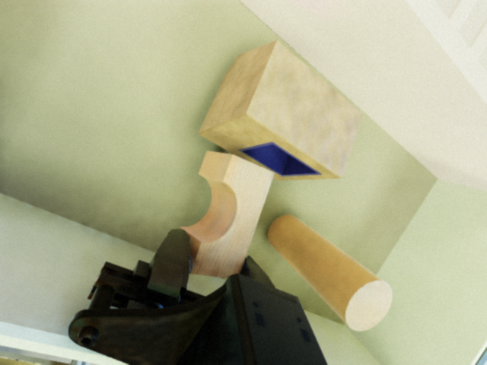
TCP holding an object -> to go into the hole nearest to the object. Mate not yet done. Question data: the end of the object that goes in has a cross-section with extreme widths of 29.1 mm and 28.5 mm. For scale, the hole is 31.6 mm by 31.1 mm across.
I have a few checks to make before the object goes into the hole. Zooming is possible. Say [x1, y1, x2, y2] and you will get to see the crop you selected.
[70, 80, 290, 300]
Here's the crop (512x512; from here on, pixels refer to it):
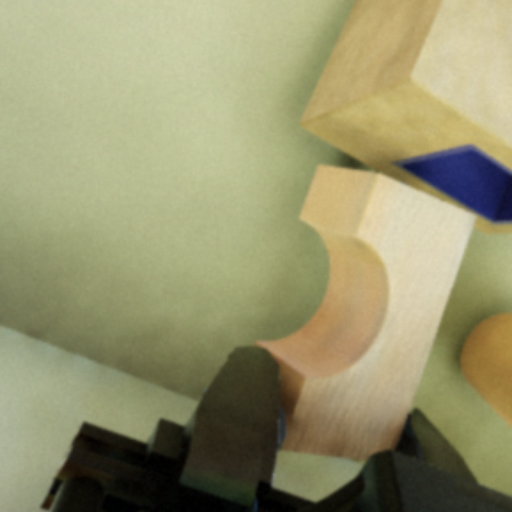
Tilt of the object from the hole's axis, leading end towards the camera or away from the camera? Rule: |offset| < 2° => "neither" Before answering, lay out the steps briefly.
If it were straight, the object would be seen about 73° from end-on
It's seen about 84° from end-on
Its back end leans 84 - 73 = 11° away from the camera, so its leading end points towards the camera
Answer: towards
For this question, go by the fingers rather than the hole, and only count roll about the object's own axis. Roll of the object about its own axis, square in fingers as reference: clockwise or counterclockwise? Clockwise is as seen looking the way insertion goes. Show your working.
Across its leading end, its midline runs from (345, 167) to (441, 208)
Square in the fingers, that would run from (339, 167) to (449, 209)
So it's rolled about 15° clockwise
Answer: clockwise
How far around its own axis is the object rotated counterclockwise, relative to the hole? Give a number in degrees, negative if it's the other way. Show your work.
Across its leading end, its midline runs from (345, 167) to (441, 208)
Matched to the hole, that would run from (342, 167) to (445, 208)
So it's rolled about 7° clockwise
Answer: -7
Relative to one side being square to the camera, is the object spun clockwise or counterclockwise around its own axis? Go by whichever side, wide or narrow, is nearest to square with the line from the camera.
clockwise
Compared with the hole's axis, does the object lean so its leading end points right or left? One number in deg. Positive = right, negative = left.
-3
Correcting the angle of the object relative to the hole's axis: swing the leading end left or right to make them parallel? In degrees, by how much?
right, 3°
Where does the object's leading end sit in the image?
(396, 189)
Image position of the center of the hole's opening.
(484, 189)
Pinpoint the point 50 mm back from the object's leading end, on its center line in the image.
(326, 389)
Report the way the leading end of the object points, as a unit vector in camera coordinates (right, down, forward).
[0.33, -0.94, 0.04]
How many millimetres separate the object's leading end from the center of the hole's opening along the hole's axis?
7.6 mm
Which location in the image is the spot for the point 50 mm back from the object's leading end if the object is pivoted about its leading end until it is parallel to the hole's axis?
(313, 388)
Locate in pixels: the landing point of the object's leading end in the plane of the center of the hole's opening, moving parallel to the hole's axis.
(407, 161)
